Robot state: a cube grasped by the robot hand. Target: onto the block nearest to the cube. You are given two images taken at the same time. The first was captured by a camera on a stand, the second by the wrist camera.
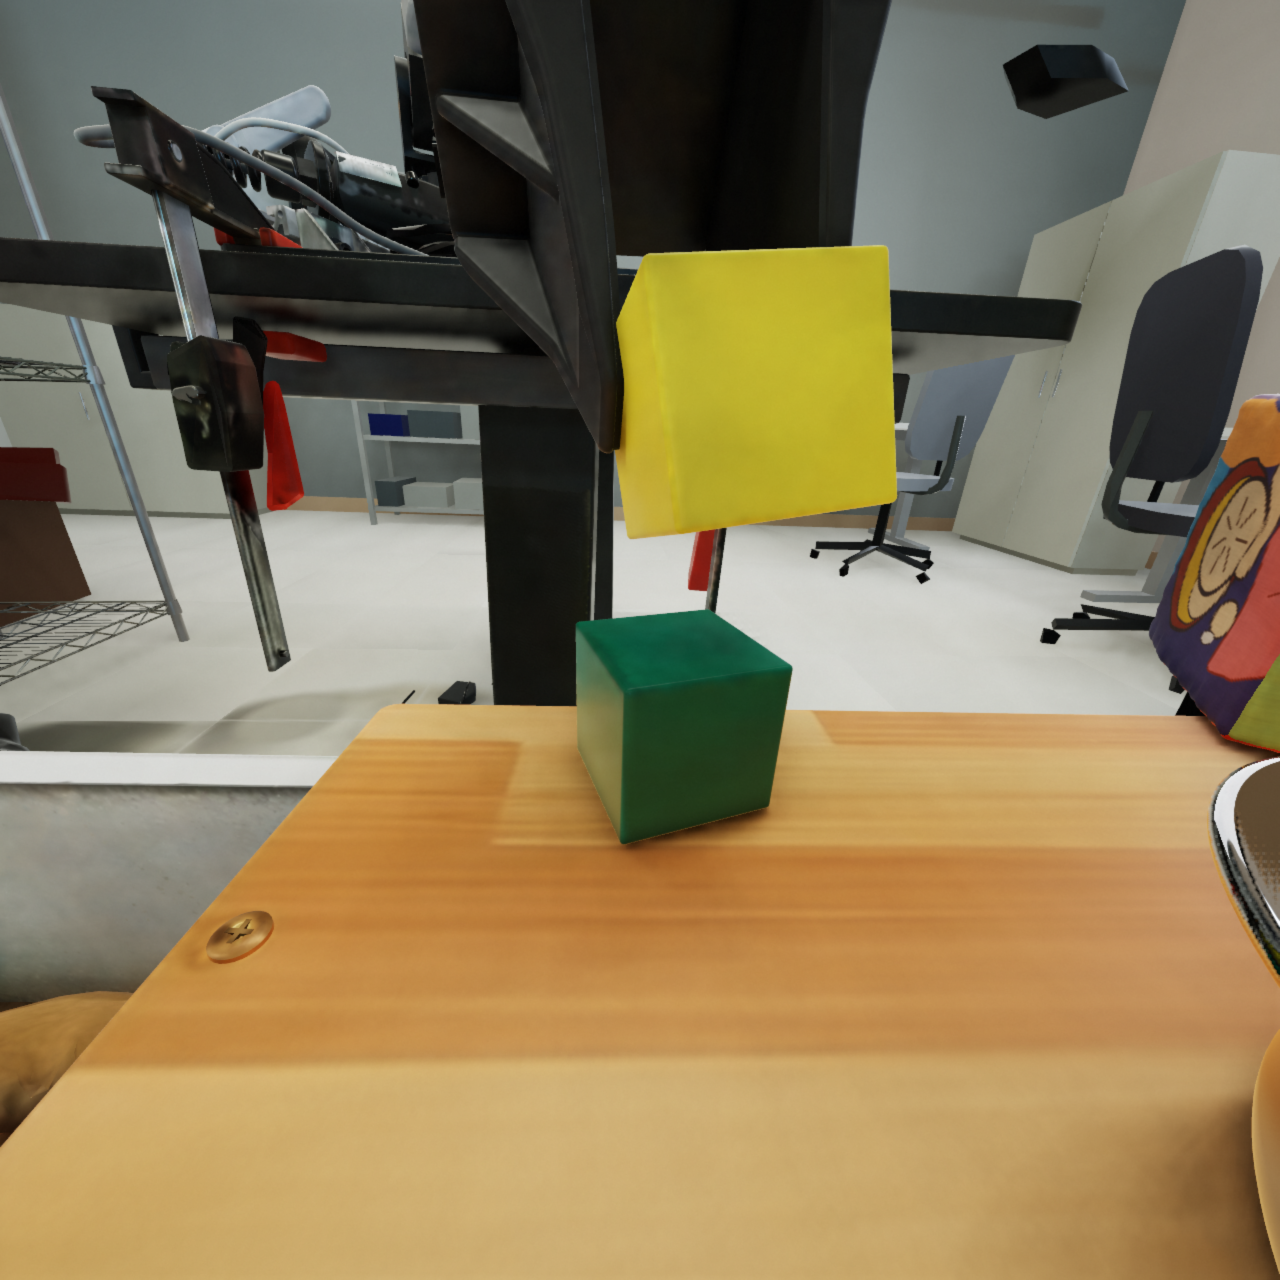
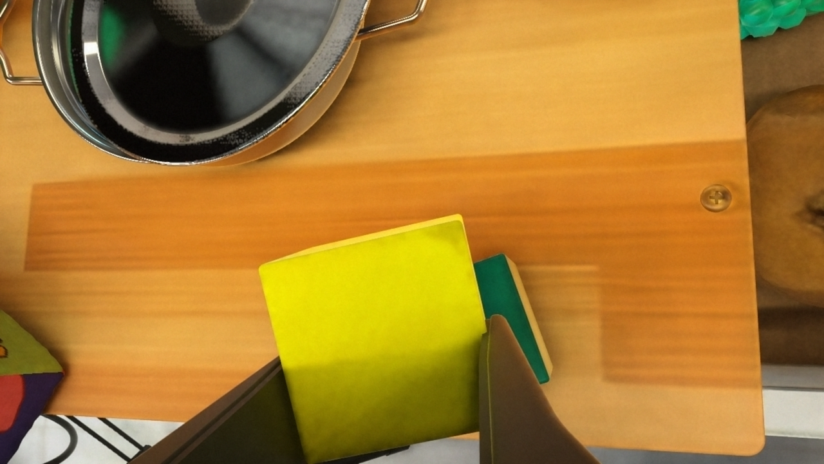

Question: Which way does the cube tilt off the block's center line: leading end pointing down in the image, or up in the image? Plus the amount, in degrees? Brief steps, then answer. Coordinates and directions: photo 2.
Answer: Leading end at (402, 306)
20 mm back along its center line: (389, 331)
If it were straight, that would be at (366, 306)
The difference has a component of 25.2 px down in the image
At about 6.52 px/mm, that's 25.2 / 6.52 = 3.9 mm
Its tail end leans asin(3.9 / 20) = 11° that way, so its leading end points up in the image
Answer: 11 degrees up
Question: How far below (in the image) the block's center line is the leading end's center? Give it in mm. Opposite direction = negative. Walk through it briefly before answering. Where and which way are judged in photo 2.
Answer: Leading end at (402, 306), block at (463, 336)
Gap along the axis ≈ 21.7 mm
Pushed straight on, it lands at (428, 307)
Its miss has a component of 28.9 px up in the image
Scale that way ≈ 4.57 px/mm
Offset = 28.9 / 4.57 = 6.3 mm
Answer: -6.3
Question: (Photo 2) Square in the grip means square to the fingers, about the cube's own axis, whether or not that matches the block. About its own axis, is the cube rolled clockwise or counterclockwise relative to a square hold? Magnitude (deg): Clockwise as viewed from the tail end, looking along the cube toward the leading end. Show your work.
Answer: Across its leading end, its midline runs from (327, 323) to (478, 290)
Square in the fingers, that would run from (326, 321) to (479, 292)
So it's rolled about 1° counterclockwise
Answer: 1 degree counterclockwise
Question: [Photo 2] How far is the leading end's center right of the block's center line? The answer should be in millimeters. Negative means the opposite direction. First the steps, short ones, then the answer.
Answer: Leading end at (402, 306), block at (463, 336)
Gap along the axis ≈ 21.7 mm
Pushed straight on, it lands at (428, 307)
Its miss has a component of 34.3 px left
Scale that way ≈ 4.42 px/mm
Offset = 34.3 / 4.42 = 7.8 mm
Answer: -7.8
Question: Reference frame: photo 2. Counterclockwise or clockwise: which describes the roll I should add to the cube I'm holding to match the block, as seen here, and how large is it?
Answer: Counterclockwise, 7°.
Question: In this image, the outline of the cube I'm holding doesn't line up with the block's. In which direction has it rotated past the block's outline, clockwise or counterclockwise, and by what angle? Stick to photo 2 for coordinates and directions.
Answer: Clockwise, 7°.
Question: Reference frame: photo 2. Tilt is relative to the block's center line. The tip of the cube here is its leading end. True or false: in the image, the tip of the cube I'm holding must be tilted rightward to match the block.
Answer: True
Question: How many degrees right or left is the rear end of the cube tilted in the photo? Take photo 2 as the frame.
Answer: 10° right.
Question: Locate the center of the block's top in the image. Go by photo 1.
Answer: (676, 641)
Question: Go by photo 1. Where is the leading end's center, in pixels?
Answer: (743, 523)
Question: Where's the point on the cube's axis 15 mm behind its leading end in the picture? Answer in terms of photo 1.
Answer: (732, 416)
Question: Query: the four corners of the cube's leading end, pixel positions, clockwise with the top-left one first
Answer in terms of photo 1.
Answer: (626, 540), (784, 516), (900, 501), (678, 534)
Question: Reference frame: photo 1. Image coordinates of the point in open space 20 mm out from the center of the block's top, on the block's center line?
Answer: (684, 526)
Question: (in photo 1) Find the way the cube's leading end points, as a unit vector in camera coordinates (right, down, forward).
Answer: [0.14, 0.97, 0.20]
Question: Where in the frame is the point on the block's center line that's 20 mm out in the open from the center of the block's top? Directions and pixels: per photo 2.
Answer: (444, 341)
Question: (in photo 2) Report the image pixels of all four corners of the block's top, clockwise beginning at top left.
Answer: (383, 293), (504, 251), (550, 383), (421, 421)
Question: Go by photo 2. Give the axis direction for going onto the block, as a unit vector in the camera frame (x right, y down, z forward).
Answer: [0.26, 0.13, 0.96]
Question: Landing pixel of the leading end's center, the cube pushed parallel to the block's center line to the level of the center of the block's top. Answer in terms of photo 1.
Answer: (727, 657)
